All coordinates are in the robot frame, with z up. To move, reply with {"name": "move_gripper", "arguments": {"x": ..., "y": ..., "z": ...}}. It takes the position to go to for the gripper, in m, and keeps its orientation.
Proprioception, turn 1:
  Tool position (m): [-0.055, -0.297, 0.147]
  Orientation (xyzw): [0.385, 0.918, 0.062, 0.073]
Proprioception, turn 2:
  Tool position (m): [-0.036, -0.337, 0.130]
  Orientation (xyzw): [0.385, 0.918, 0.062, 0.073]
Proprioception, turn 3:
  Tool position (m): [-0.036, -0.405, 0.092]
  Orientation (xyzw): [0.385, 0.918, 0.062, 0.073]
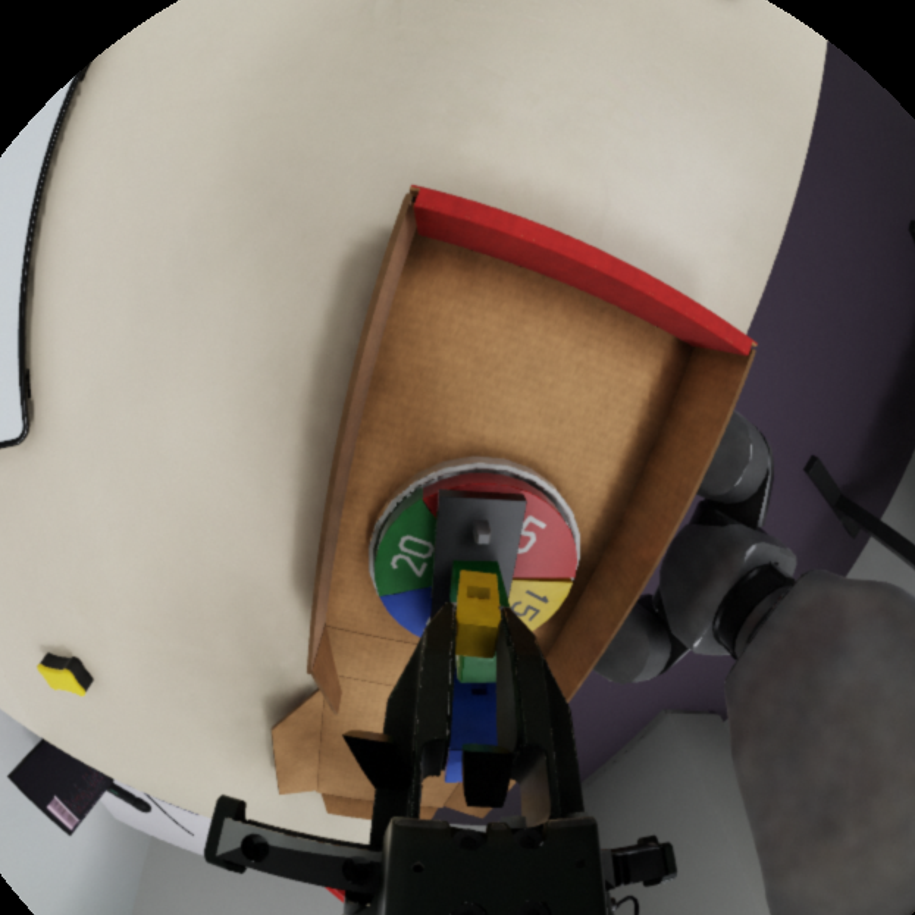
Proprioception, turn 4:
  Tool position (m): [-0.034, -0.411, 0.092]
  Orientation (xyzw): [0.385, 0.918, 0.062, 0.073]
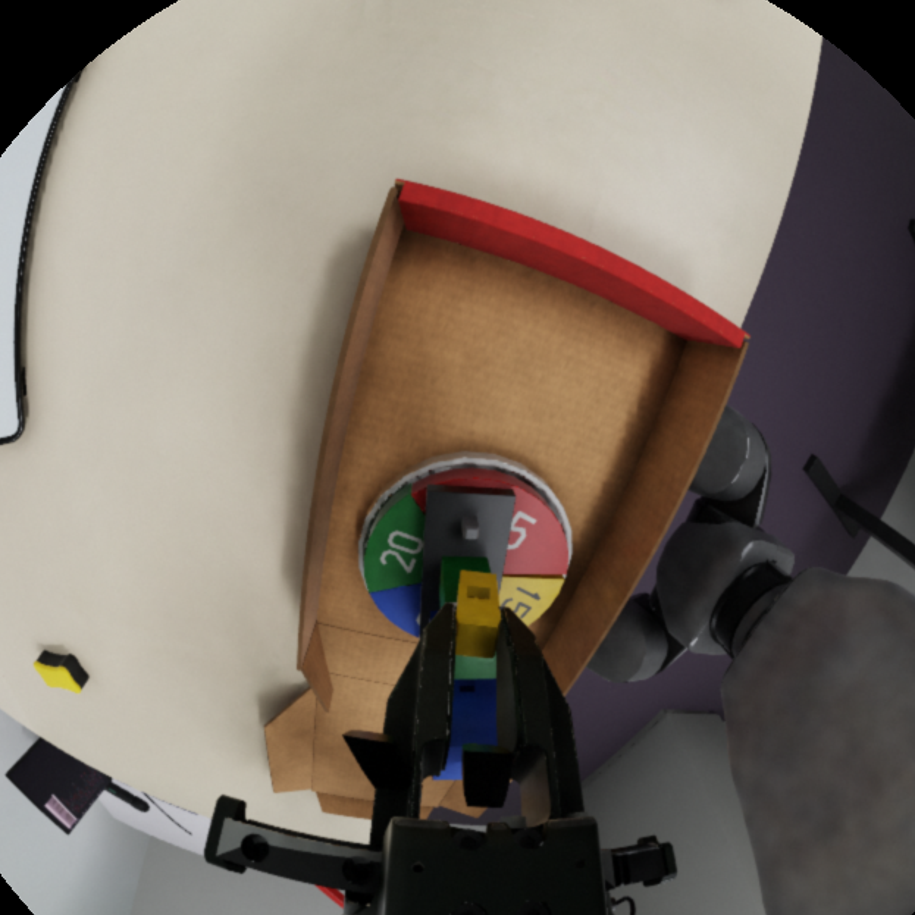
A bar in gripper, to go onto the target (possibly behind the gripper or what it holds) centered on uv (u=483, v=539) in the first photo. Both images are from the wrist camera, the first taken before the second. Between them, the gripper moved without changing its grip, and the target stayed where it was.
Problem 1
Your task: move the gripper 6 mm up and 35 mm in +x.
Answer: {"name": "move_gripper", "arguments": {"x": 0.001, "y": -0.411, "z": 0.098}}

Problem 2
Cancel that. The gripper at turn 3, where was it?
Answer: [-0.036, -0.405, 0.092]
